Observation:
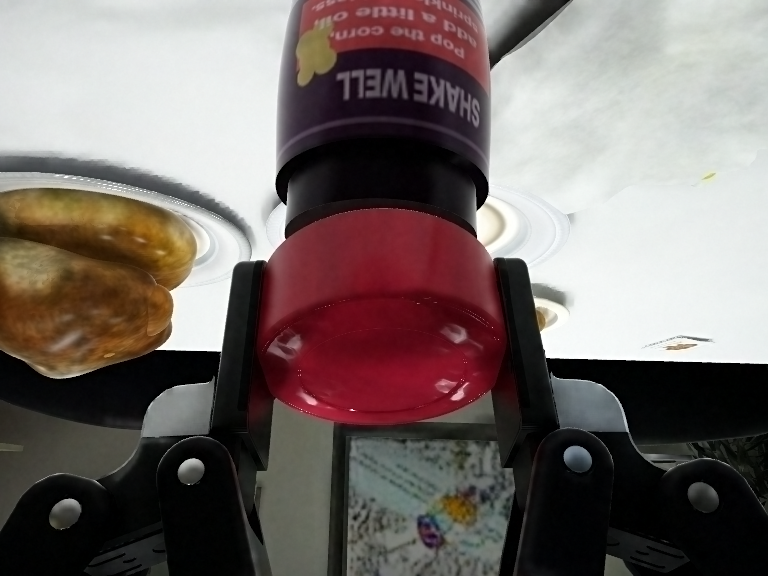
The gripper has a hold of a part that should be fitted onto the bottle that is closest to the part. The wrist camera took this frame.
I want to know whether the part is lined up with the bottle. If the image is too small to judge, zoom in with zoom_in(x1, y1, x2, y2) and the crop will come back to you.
zoom_in(150, 120, 520, 490)
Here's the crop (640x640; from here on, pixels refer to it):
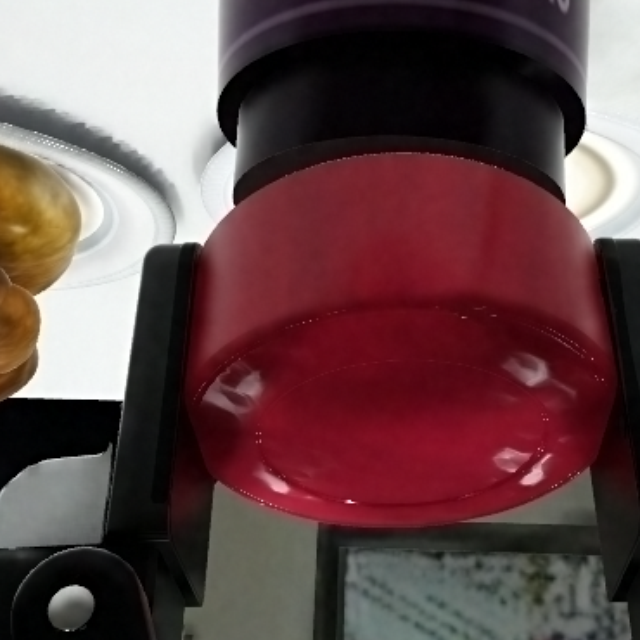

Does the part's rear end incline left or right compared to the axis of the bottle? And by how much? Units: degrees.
Right, 3°

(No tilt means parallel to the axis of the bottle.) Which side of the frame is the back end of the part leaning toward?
Right

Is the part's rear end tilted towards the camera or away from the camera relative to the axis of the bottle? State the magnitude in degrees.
Towards, 20°

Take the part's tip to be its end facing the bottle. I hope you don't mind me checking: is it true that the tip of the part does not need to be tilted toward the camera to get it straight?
No
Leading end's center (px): (397, 292)
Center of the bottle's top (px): (399, 210)
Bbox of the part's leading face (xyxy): [195, 150, 596, 398]
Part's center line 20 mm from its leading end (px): (402, 432)
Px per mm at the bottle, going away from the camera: 3.0
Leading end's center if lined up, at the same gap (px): (397, 292)
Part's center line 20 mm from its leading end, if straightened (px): (393, 453)
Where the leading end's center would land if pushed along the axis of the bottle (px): (399, 210)
